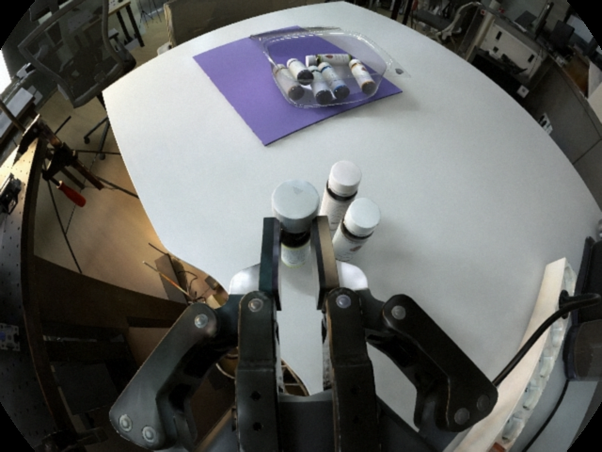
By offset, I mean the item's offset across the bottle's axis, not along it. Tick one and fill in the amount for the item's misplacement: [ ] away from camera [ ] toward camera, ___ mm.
Toward camera, 7.1 mm
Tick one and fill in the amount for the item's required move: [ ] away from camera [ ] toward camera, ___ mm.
Away from camera, 7.1 mm
